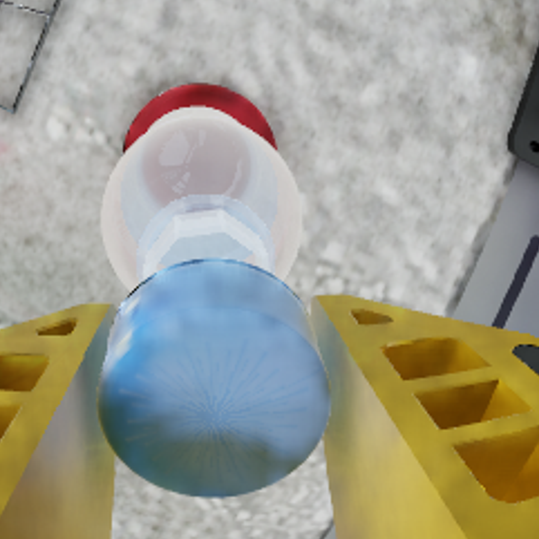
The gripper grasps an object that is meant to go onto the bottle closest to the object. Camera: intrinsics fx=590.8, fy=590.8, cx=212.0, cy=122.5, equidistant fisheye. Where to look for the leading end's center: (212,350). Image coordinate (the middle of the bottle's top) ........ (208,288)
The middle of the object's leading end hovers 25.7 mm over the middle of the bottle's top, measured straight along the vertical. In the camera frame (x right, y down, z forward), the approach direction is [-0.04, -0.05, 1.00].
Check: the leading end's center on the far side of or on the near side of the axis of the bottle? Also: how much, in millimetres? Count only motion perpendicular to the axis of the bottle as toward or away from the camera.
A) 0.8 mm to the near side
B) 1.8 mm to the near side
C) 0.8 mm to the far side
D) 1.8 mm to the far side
D
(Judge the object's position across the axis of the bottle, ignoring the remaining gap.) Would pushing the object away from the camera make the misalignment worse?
Yes
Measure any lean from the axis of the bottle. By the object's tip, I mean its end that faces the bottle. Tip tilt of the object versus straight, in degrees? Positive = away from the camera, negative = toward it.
-2.9°
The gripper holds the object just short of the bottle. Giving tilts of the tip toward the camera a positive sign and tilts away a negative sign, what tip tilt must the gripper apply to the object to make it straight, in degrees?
-2.9°
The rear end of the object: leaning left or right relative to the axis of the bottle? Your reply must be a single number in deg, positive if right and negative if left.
-1.5
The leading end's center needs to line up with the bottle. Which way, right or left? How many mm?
right, 0.3 mm
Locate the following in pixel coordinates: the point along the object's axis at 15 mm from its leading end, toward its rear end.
(213,401)
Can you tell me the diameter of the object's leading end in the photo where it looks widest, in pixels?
204 px
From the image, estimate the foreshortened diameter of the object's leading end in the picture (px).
176 px
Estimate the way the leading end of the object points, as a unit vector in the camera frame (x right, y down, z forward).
[-0.02, -0.10, 0.99]
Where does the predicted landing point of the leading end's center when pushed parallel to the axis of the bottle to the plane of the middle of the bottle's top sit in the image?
(207,297)
